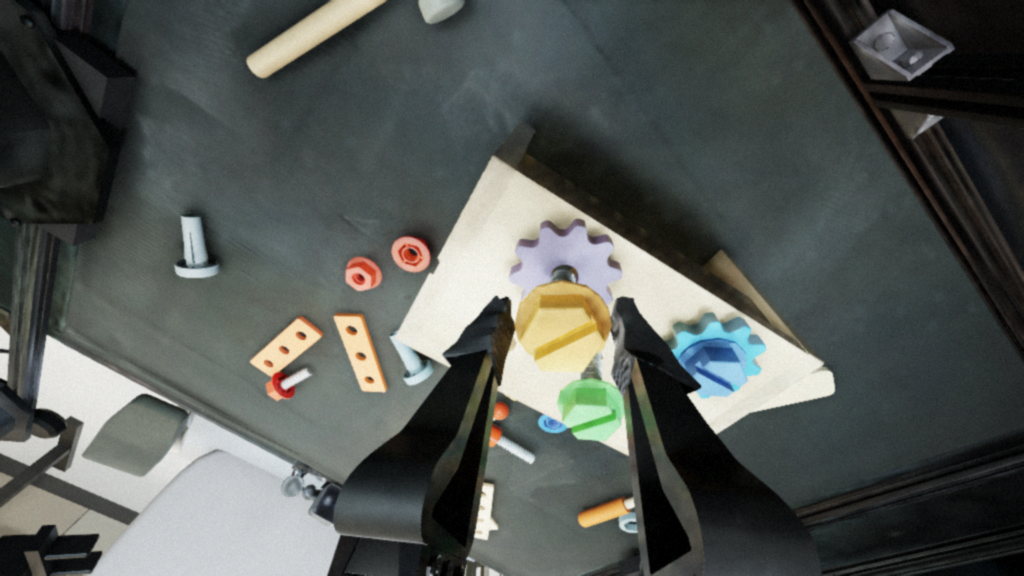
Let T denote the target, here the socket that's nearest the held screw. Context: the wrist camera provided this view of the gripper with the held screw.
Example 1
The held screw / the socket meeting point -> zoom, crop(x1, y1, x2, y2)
crop(520, 270, 620, 370)
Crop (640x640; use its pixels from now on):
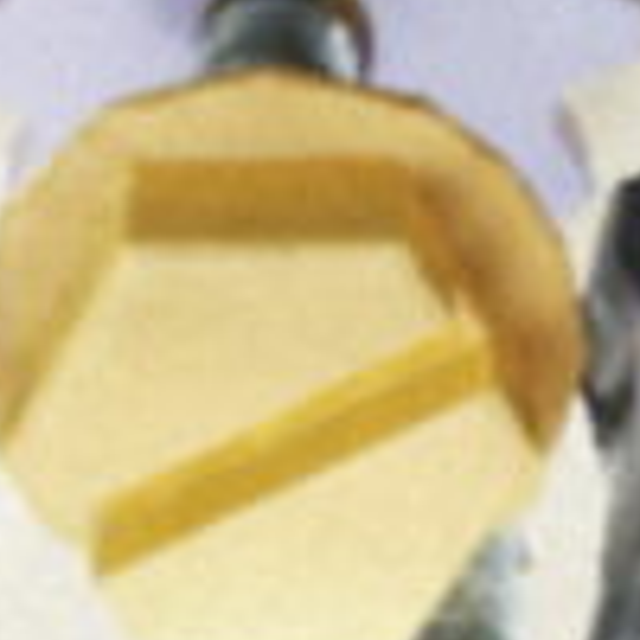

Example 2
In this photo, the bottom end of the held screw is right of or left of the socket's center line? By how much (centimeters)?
0.0 cm

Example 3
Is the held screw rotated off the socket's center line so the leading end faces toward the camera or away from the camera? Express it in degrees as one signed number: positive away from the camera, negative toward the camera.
10

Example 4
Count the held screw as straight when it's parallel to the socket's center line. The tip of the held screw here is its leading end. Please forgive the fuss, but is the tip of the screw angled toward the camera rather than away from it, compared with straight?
No
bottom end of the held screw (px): (281, 62)
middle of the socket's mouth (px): (284, 46)
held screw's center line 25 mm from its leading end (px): (278, 196)
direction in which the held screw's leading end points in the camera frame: [0.14, -0.37, 0.92]
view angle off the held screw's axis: 20°
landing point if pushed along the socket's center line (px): (280, 46)
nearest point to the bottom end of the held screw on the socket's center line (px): (284, 61)
